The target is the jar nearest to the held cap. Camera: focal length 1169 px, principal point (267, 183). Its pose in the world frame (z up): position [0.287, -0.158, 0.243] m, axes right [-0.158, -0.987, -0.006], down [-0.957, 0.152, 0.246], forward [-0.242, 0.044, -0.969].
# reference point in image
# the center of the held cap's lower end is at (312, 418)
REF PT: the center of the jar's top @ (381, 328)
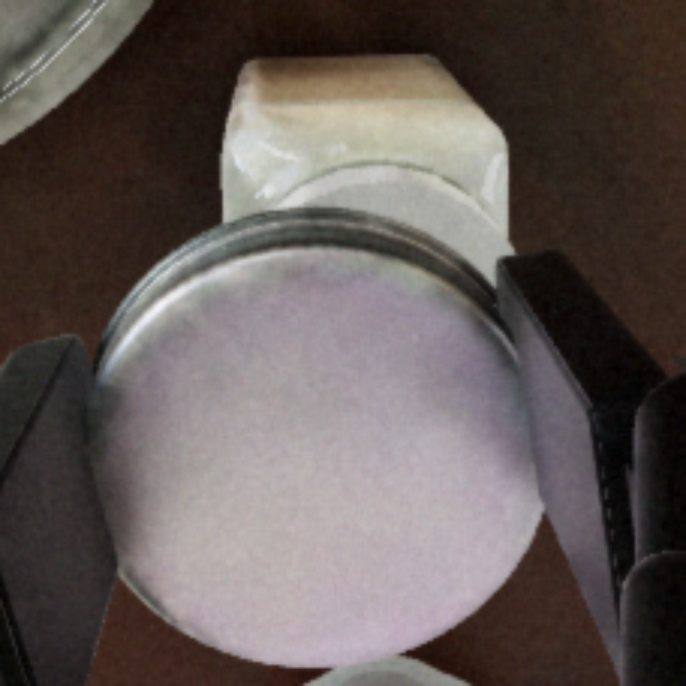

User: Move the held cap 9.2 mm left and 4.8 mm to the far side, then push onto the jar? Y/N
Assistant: No. That move goes the wrong way. Shift the held cap 9.2 mm right and 4.8 mm to the far side. Then guide it straight on.
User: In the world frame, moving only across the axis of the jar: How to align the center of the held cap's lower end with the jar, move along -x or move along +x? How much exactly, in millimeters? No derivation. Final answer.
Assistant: 4.8 mm -x
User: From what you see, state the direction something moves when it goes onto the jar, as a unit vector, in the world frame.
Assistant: [0.00, 0.00, -1.00]
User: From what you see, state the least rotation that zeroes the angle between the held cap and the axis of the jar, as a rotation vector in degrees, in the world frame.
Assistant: [1, 1, 0]
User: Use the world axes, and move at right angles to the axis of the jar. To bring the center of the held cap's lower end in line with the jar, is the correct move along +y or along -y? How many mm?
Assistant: 9.2 mm -y
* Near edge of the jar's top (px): (359, 182)
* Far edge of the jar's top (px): (402, 465)
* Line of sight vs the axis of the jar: 21.9°
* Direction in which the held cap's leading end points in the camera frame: [0.02, -0.26, 0.96]
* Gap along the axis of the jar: 32.8 mm
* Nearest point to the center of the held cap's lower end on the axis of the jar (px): (411, 448)
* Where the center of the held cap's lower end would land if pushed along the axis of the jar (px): (304, 304)
